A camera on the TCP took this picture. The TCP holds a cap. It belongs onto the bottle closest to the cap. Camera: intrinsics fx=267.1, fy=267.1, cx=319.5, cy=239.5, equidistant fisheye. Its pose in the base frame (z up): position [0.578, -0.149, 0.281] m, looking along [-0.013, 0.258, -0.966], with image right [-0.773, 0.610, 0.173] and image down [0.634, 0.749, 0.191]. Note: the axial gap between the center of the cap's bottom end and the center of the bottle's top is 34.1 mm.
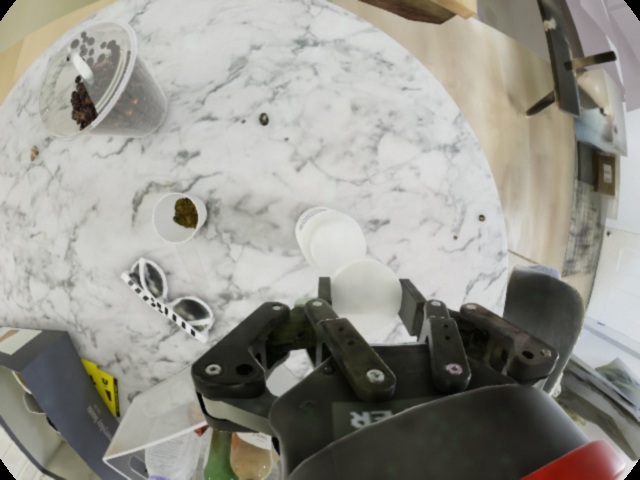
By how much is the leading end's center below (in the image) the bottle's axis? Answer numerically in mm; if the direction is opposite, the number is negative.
22

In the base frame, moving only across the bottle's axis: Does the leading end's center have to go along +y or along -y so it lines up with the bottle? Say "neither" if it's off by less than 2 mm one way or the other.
-y

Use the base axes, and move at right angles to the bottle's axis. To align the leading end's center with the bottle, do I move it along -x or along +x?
-x

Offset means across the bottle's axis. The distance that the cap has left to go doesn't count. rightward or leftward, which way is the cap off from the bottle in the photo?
rightward

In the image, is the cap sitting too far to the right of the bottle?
Yes

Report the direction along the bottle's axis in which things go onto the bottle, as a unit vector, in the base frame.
[0.00, 0.00, -1.00]

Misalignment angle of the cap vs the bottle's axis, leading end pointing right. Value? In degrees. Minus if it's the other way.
9

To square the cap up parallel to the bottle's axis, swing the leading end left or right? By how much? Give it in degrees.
9 deg left

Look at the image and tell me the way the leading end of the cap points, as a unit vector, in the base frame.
[-0.04, 0.22, -0.97]

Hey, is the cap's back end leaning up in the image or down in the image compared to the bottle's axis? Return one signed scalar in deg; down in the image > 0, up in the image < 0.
-9

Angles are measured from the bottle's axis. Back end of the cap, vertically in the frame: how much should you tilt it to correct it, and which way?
9°, down

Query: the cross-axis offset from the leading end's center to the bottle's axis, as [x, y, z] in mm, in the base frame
[-8.3, -21.0, 0.0]
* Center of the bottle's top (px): (340, 250)
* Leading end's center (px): (362, 294)
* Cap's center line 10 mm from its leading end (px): (365, 298)
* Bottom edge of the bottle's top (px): (340, 276)
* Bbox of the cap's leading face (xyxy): [326, 258, 396, 327]
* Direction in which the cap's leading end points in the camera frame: [-0.01, -0.04, 1.00]
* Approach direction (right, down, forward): [-0.17, -0.19, 0.97]
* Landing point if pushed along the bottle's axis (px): (348, 277)
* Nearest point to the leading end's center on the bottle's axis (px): (354, 262)
